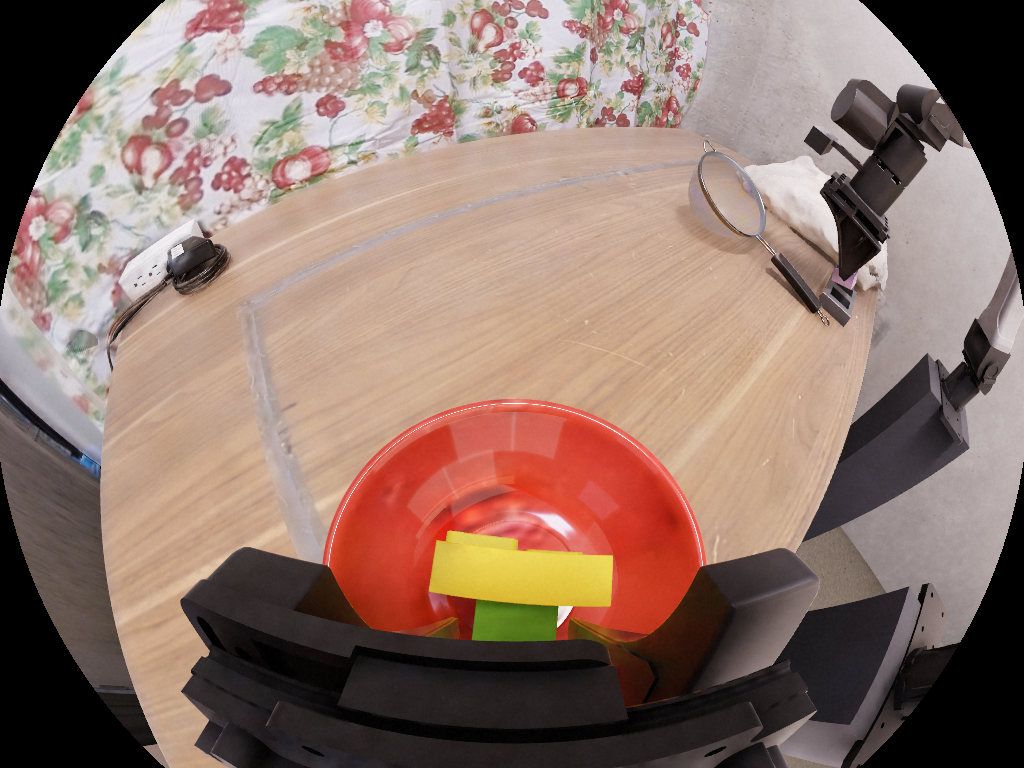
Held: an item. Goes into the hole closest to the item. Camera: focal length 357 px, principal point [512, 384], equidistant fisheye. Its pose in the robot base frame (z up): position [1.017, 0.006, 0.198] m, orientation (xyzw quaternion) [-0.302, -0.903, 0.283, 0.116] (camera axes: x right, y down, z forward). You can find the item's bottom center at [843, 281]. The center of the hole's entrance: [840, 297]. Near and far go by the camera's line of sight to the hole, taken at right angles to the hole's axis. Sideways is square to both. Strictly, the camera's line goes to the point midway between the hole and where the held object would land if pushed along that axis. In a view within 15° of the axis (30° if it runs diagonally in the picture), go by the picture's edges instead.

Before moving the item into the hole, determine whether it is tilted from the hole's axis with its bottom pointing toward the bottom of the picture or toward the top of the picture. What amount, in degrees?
down, 19 degrees
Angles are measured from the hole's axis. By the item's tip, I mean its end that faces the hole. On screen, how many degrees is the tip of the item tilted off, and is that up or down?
19°, down
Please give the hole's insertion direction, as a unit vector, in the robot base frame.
[0.00, 0.00, -1.00]
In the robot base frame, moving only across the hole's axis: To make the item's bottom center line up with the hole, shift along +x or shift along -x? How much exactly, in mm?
Can't tell exactly from this view: somewhere between 3.0 mm -x and 15.0 mm +x. I'd look again from closer, or from another side.
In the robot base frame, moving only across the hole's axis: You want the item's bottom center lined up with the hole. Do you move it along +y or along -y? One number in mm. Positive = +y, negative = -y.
8.7
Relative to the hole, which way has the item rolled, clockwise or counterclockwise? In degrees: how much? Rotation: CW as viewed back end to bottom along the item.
clockwise, 7 degrees
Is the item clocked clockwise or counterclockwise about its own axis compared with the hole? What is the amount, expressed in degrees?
clockwise, 7 degrees
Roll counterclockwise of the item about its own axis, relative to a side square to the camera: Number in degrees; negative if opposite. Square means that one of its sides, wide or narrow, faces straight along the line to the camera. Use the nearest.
-9
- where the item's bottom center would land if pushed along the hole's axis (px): [836, 292]
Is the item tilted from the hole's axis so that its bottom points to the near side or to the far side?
far side
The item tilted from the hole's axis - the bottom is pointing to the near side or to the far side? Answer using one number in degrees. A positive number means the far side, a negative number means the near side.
6
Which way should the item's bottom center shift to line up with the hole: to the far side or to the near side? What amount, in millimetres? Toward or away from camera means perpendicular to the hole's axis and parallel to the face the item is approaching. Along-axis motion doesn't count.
Can't tell exactly from this view: probably between 22.0 mm to the near side and 3.0 mm to the near side. I'd look again from closer, or from another side.
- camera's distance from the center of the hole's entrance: 55.7 cm
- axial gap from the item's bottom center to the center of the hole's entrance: 19.6 mm
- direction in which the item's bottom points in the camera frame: [0.22, 0.73, 0.65]
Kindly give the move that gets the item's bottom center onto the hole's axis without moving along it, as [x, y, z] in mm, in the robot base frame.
[7.9, 8.7, 0.0]
